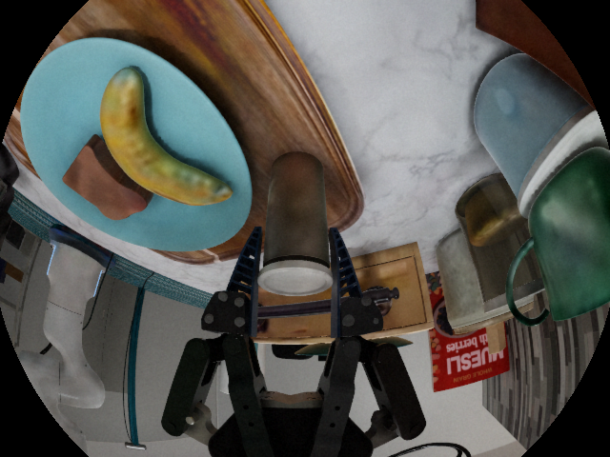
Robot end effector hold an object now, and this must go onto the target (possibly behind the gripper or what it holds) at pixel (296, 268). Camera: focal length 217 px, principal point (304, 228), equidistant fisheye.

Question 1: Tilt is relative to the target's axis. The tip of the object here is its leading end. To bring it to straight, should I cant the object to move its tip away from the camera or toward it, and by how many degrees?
Tip toward the camera, 5°
